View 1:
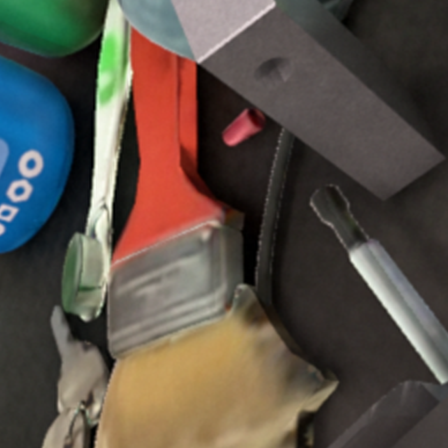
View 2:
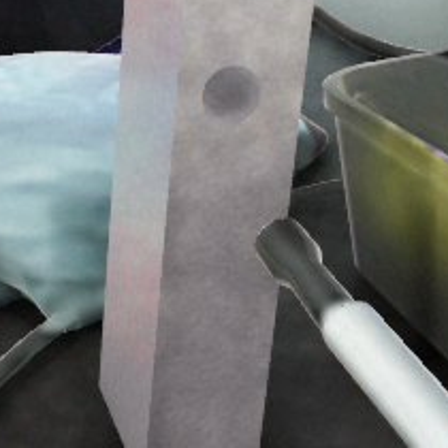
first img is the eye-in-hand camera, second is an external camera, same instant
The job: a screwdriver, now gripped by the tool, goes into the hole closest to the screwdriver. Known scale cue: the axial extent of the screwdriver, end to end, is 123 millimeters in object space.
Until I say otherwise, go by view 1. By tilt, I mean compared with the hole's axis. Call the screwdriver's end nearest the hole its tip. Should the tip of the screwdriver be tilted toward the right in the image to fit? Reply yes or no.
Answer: yes
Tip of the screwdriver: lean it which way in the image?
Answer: Right
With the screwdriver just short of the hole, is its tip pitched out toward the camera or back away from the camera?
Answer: Out toward the camera
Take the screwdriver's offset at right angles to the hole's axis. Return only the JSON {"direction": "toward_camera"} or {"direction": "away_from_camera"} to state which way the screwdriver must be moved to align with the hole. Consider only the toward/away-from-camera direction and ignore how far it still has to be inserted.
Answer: {"direction": "toward_camera"}
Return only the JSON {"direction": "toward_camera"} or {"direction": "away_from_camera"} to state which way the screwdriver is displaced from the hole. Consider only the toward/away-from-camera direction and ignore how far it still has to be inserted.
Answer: {"direction": "away_from_camera"}
